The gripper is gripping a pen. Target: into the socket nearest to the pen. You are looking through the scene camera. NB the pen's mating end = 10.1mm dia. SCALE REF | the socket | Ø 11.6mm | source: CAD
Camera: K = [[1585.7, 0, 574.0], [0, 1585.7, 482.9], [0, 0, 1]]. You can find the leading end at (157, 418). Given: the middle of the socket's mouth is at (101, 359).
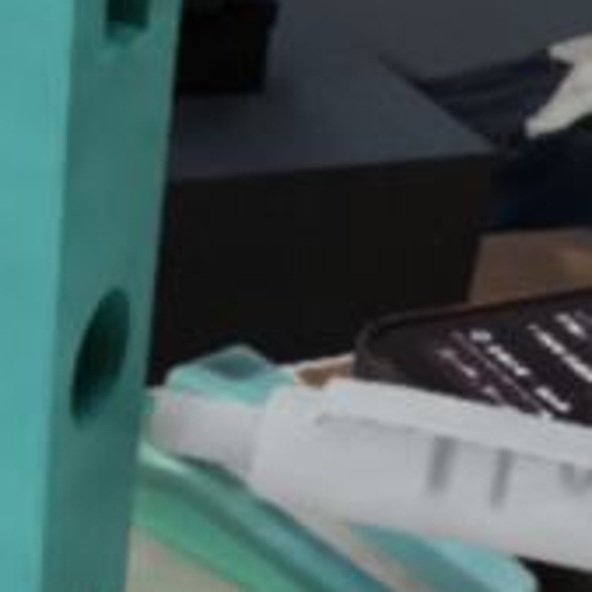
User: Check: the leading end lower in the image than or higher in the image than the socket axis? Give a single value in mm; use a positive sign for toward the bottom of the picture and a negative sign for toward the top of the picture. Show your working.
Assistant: Leading end at (157, 418), socket at (101, 359)
Gap along the axis ≈ 3.4 mm
Pushed straight in, it lands at (116, 407)
Its miss has a component of 42.2 px toward the bottom of the picture
Scale that way ≈ 12.52 px/mm
Offset = 42.2 / 12.52 = 3.4 mm
Answer: 3.4
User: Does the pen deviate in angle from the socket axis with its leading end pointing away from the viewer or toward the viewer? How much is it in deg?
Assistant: 1° toward
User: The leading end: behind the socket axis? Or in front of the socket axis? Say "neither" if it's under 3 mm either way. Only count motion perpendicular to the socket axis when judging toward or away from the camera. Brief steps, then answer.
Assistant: Leading end at (157, 418), socket at (101, 359)
Gap along the axis ≈ 3.4 mm
Pushed straight in, it lands at (116, 407)
Its miss has a component of 27.4 px away from the viewer
Scale that way ≈ 3.73 px/mm
Offset = 27.4 / 3.73 = 7.3 mm
Answer: behind
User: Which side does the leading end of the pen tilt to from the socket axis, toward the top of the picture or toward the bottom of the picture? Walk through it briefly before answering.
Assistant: Leading end at (157, 418)
30 mm back along its center line: (514, 494)
If it were straight, that would be at (509, 514)
The difference has a component of 20.8 px toward the top of the picture
At about 12.15 px/mm, that's 20.8 / 12.15 = 1.7 mm
Its rear end leans asin(1.7 / 30) = 3° that way, so its leading end points toward the bottom of the picture
Answer: down
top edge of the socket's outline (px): (121, 286)
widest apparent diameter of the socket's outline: 150 px
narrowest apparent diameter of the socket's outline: 46 px
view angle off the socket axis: 73°
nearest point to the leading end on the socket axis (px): (144, 371)
